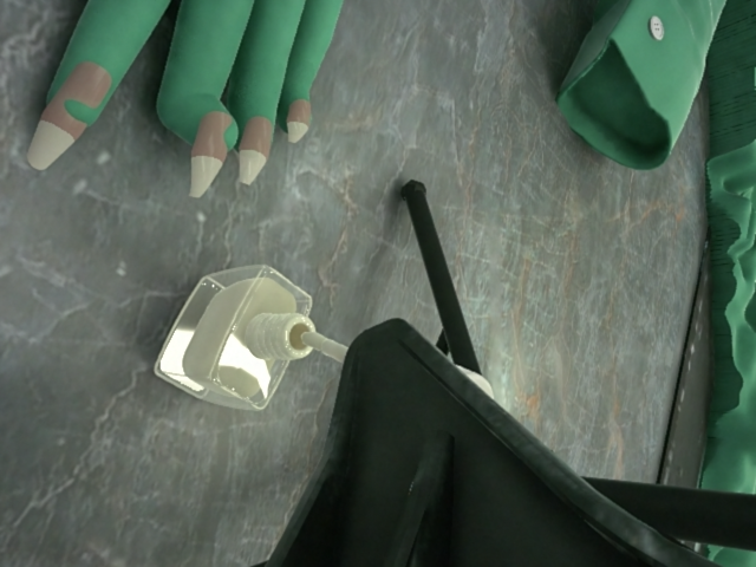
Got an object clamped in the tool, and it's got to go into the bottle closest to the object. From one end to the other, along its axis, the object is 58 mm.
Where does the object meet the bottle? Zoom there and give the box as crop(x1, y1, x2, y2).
crop(260, 270, 380, 390)
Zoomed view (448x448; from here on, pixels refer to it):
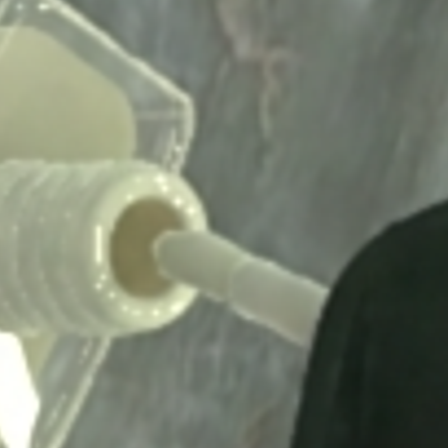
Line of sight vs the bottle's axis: 40.4°
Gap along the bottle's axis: 0.2 cm
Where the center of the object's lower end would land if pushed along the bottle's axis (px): [145, 244]
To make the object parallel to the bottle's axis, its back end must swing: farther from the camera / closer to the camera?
Farther
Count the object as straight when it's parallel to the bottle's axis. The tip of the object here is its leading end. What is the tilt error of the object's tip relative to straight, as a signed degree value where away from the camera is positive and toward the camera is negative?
+8.8°
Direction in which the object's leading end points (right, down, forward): [-0.59, -0.20, 0.78]
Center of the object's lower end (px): [168, 244]
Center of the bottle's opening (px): [150, 248]
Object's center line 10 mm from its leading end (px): [249, 284]
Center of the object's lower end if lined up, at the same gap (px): [173, 248]
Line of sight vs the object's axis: 35.0°
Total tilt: 17.4°
